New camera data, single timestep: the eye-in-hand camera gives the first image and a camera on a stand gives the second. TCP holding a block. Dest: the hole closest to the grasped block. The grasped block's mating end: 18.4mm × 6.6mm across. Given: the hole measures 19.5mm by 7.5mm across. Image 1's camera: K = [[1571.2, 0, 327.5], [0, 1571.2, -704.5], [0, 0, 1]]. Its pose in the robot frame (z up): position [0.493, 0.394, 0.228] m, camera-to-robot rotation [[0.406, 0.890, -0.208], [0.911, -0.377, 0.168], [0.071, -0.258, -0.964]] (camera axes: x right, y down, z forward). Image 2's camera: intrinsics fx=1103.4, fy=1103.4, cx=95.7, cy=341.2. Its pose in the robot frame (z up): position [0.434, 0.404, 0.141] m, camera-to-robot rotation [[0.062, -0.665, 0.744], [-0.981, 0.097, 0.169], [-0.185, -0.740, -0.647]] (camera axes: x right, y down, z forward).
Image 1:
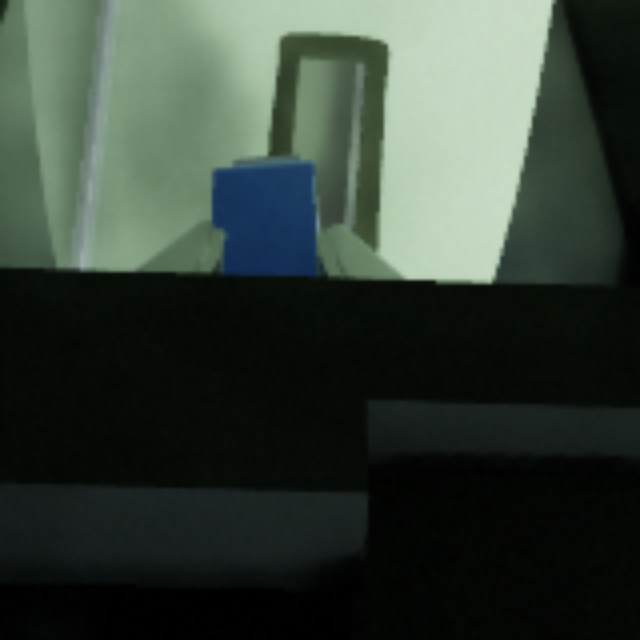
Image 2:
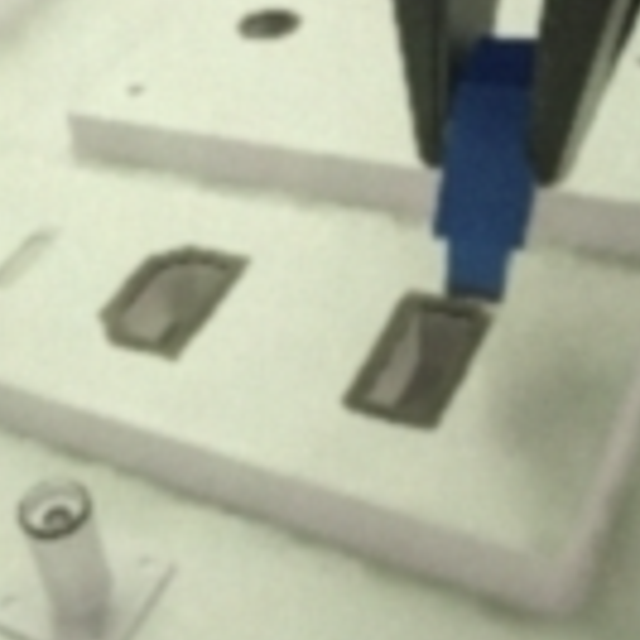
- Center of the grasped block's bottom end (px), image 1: (272, 260)
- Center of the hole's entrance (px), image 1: (325, 157)
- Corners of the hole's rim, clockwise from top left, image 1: (299, 56), (367, 62), (352, 260), (283, 255)
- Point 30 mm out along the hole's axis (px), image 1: (349, 247)
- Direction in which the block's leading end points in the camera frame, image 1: [-0.02, 0.29, 0.96]
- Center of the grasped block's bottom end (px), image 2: (486, 250)
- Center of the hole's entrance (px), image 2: (420, 356)
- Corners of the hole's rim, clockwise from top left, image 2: (419, 303), (474, 316), (421, 414), (362, 398)
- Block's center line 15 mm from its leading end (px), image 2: (498, 146)
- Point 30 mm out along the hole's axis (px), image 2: (421, 157)
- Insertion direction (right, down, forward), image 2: [0.18, 0.74, 0.65]
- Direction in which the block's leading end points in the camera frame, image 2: [0.15, 0.71, 0.69]
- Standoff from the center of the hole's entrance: 14.0 mm
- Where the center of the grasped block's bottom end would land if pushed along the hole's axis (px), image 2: (481, 336)
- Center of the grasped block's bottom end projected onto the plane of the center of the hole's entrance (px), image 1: (267, 216)
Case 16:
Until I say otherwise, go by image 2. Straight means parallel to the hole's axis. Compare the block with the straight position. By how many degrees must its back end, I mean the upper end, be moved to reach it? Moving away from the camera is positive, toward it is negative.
+2°
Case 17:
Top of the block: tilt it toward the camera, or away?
Away
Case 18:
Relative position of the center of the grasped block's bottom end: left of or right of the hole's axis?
Right
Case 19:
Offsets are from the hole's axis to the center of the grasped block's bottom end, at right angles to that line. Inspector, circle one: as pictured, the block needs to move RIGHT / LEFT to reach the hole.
Left
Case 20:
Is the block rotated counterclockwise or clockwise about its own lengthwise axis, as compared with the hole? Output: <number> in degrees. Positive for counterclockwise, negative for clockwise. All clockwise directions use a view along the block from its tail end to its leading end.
9
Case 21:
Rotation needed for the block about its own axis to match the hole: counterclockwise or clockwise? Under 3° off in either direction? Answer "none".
Clockwise
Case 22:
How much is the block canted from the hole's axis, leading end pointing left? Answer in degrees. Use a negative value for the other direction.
3
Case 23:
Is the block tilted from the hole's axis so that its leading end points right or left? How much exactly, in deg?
3° left
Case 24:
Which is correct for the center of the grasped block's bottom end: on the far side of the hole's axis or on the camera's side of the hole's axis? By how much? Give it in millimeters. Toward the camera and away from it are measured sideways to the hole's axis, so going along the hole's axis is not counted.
4.0 mm to the far side
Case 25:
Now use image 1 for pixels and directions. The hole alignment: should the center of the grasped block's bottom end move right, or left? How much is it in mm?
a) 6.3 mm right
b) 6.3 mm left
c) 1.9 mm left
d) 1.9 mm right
a
